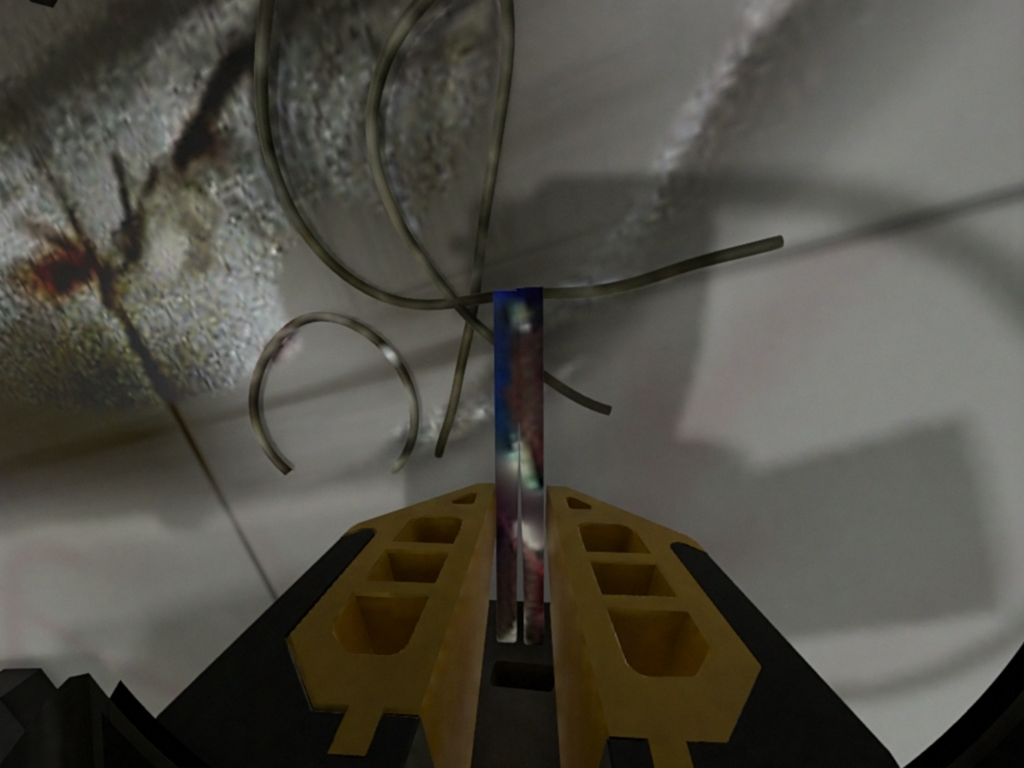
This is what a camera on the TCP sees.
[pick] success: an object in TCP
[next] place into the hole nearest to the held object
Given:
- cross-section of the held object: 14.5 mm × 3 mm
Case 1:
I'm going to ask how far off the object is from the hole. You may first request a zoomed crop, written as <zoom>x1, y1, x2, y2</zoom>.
<zoom>390, 490, 610, 710</zoom>
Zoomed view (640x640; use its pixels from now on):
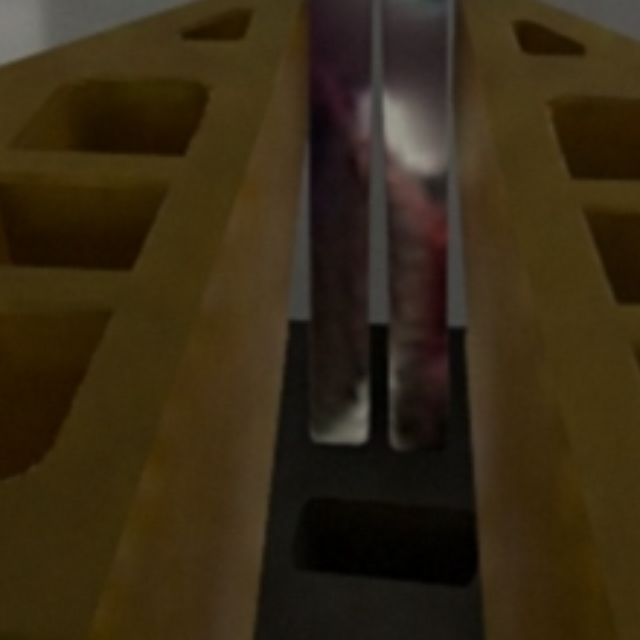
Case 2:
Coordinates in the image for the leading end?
(379, 436)
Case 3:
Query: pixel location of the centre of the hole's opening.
(385, 539)
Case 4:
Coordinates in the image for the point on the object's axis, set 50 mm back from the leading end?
(376, 31)
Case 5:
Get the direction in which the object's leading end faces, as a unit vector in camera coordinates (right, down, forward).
[0.01, 0.95, 0.30]
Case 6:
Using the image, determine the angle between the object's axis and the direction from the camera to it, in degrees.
37°
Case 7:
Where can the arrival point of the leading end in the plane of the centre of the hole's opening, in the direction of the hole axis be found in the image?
(384, 460)
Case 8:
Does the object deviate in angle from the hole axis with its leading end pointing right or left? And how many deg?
left, 8°
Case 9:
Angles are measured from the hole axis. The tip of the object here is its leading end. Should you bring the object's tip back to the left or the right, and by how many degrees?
The right, 8°
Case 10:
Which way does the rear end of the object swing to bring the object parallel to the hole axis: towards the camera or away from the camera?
away
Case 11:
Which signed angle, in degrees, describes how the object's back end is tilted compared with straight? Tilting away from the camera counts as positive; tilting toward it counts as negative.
-3°
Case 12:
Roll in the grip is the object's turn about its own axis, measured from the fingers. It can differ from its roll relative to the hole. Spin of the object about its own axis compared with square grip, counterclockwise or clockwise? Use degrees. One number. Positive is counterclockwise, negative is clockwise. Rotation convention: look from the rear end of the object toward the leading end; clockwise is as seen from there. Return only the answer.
0
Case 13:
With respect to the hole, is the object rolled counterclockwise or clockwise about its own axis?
counterclockwise
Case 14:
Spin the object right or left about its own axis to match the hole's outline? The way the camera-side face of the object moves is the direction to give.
left
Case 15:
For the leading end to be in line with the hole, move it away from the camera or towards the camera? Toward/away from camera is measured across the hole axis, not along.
towards
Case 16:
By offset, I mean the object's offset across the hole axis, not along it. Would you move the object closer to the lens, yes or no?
Yes
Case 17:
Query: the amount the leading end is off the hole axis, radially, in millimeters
8.1 mm
